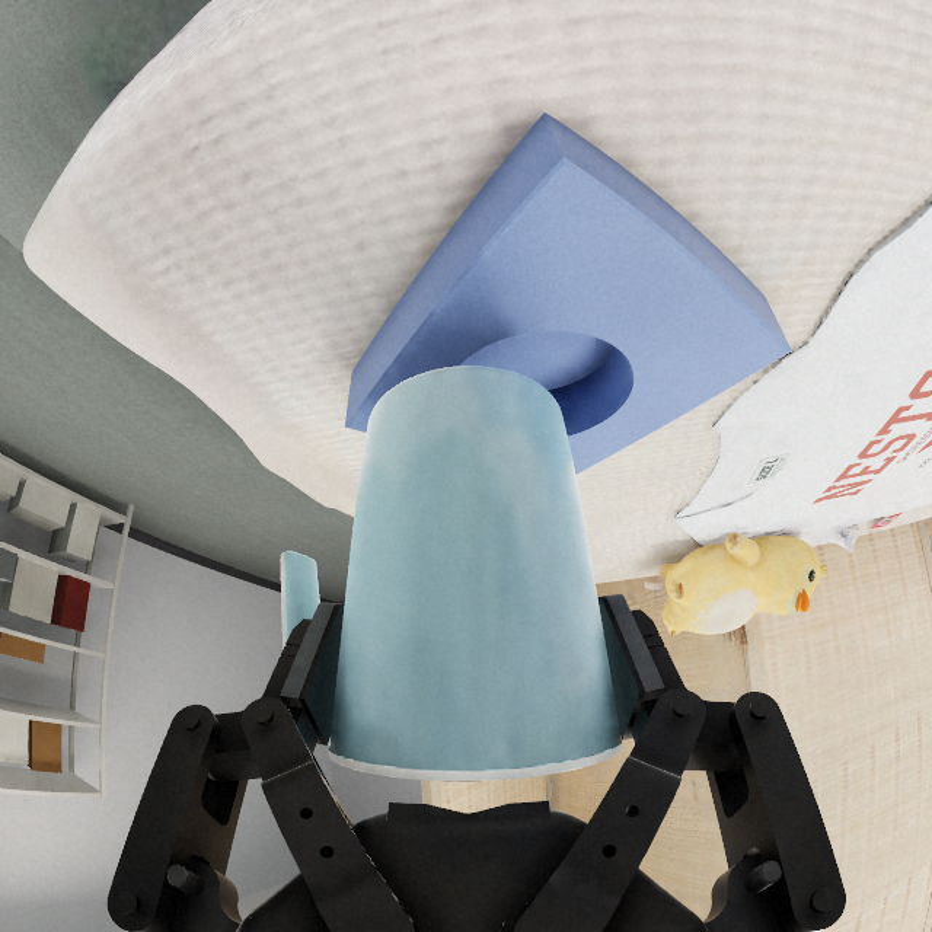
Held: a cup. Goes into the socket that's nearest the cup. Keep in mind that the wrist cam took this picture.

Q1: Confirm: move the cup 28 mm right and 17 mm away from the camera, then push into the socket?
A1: Yes. It's already straight, so go ahead.
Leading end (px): [464, 421]
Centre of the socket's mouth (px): [540, 395]
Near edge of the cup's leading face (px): [452, 362]
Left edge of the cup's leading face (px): [374, 429]
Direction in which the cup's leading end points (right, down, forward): [-0.03, -0.89, 0.46]
